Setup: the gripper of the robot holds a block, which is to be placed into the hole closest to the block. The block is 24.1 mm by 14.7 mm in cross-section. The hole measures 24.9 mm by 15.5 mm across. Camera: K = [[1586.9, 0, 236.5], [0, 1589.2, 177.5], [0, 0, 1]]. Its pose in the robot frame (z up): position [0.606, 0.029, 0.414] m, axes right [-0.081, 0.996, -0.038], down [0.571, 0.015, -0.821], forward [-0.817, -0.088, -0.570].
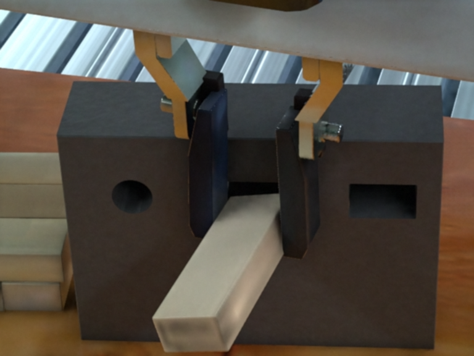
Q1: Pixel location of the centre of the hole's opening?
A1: [256, 199]

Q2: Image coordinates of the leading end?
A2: [265, 211]

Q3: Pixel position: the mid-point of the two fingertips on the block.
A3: [252, 232]

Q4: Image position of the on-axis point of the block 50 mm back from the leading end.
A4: [216, 290]

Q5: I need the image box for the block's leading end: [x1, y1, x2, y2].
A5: [229, 192, 300, 229]

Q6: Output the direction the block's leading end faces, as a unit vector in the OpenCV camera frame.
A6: [0.34, -0.53, 0.78]

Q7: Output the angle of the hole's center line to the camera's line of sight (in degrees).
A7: 36°

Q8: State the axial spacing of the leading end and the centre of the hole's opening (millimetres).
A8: 8.5 mm

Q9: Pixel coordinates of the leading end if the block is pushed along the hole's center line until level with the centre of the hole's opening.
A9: [266, 197]

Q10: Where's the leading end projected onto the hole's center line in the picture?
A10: [254, 212]

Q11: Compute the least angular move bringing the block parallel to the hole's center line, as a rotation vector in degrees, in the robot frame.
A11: [0, 1, 15]

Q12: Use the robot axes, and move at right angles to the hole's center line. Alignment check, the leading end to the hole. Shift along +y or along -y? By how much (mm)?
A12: -y, 3.7 mm

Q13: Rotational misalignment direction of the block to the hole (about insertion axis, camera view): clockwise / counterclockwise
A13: counterclockwise

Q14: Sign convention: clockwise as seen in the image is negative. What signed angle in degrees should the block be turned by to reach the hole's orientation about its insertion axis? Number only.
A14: -16

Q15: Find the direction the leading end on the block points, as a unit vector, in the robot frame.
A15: [-0.96, 0.27, -0.02]

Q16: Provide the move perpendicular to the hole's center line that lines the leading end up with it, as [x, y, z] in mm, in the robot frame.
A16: [0.0, -3.7, -0.8]

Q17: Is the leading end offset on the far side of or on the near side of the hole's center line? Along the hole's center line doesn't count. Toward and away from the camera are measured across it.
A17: near side

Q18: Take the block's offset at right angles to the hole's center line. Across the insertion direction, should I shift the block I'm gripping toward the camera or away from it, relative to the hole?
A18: I should shift it away from the camera.

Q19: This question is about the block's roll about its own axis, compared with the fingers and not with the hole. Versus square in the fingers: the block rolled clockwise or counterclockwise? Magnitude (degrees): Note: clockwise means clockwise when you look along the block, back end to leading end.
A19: counterclockwise, 14°

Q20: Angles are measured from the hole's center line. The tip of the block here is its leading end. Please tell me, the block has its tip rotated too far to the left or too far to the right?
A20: Too far to the right.

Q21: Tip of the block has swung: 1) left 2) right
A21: 2

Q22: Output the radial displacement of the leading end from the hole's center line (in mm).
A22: 3.8 mm
